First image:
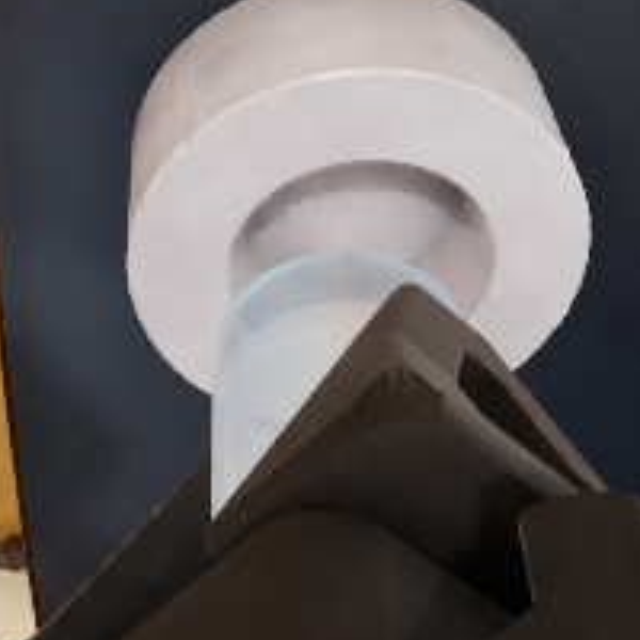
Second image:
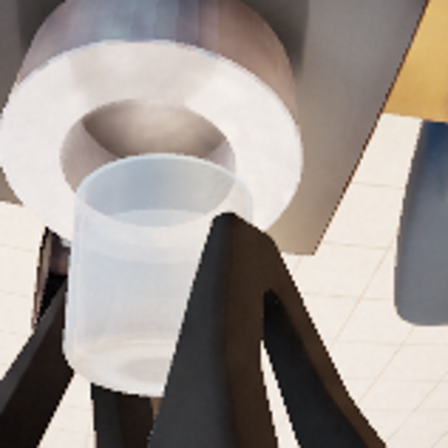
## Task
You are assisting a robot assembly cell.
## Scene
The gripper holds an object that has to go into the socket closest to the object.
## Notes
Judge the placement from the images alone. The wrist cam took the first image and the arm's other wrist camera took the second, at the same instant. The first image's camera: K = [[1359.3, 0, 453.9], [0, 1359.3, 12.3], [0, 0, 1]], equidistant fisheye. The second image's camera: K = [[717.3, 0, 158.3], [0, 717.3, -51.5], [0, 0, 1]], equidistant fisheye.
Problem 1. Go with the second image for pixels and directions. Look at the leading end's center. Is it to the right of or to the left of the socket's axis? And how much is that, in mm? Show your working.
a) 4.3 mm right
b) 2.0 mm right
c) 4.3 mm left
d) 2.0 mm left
Leading end at [164, 206], socket at [147, 168]
Gap along the axis ≈ 14.6 mm
Pushed straight in, it lands at [169, 158]
Its miss has a component of 20.1 px to the right
Scale that way ≈ 4.65 px/mm
Offset = 20.1 / 4.65 = 4.3 mm
Answer: a
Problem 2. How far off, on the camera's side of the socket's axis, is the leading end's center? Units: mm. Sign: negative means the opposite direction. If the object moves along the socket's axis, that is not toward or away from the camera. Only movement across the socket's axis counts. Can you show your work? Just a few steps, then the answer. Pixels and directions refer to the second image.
The second image: leading end at [164, 206], socket at [147, 168]
The first image: leading end at [343, 361], socket at [362, 270]
Let g be the gap along the axis, d the offset away from the second image's camera, and s the offset to the right in the second image
s ≈ 4.3 mm
In the second image it looks 7.3 mm out along the axis: 0.69 g + 0.72 d - 0.01 s = 7.3
In the first image it looks 11.9 mm out along the axis: 0.65 g - 0.75 d - 0.1 s = 11.9
Solving: g = 14.6 mm, d = -3.8 mm
Answer: 3.8
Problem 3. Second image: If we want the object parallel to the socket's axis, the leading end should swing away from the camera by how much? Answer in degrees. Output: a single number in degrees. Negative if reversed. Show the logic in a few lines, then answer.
If it were straight, the object would be seen about 46° from end-on
It's seen about 56° from end-on
Its back end leans 56 - 46 = 10° further from the camera, so its leading end points nearer to the camera
Answer: 10
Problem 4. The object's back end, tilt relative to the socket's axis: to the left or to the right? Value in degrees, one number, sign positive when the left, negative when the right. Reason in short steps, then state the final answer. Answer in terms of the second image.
Leading end at [164, 206]
30 mm back along its center line: [160, 344]
If it were straight, that would be at [150, 330]
The difference has a component of 11.5 px to the right
At about 5.87 px/mm, that's 11.5 / 5.87 = 2.0 mm
Its back end leans asin(2.0 / 30) = 4° that way, so its leading end points to the left
Answer: -4
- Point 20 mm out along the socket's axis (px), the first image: [380, 366]
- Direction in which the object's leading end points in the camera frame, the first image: [-0.11, -0.34, 0.94]
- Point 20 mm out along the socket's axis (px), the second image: [138, 236]
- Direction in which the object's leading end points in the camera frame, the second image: [0.03, -0.58, 0.81]
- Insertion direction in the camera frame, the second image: [0.08, -0.43, 0.90]
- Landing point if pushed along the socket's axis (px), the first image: [333, 292]
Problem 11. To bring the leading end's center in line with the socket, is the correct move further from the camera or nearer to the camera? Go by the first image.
Nearer
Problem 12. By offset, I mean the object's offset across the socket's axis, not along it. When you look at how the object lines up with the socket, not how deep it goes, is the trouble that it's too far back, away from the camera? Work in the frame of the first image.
Yes
